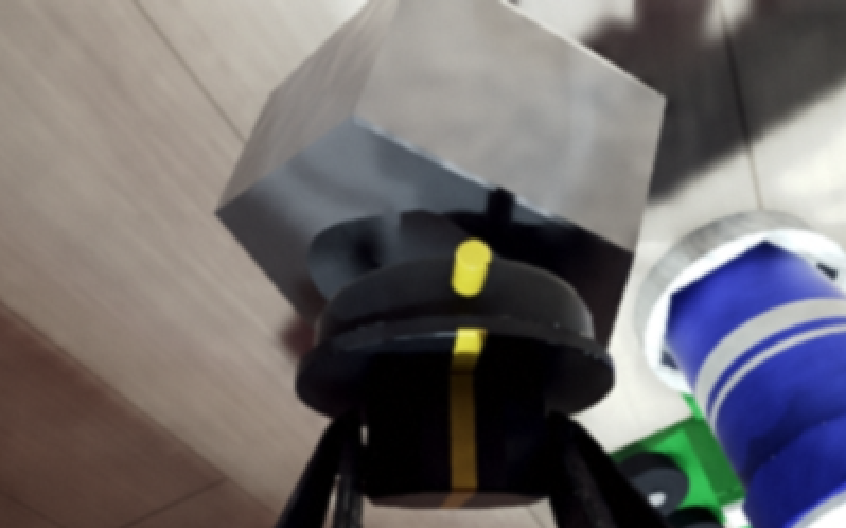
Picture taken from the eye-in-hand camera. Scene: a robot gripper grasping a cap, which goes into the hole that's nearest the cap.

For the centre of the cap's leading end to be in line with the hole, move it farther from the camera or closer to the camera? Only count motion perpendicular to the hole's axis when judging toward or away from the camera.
Farther
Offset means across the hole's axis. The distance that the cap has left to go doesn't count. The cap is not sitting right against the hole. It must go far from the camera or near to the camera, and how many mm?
Far from the camera, by 28.1 mm.
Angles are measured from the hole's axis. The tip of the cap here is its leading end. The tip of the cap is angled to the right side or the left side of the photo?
It is angled to the left side.
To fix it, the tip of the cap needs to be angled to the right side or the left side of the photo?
It needs to be angled to the right side.
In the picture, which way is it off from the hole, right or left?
right
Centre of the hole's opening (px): (424, 303)
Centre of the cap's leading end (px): (451, 327)
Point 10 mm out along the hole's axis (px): (415, 330)
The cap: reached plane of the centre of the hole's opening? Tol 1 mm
No
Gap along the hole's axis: 19.2 mm
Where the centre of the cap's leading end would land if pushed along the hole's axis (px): (469, 266)
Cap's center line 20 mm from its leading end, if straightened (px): (430, 396)
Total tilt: 16 degrees
